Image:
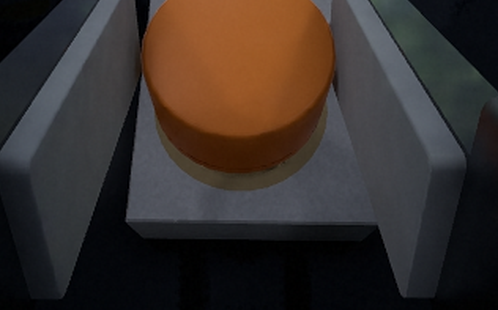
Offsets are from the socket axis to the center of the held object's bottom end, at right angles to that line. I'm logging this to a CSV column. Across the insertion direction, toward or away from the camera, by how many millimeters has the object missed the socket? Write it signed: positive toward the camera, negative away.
10.7
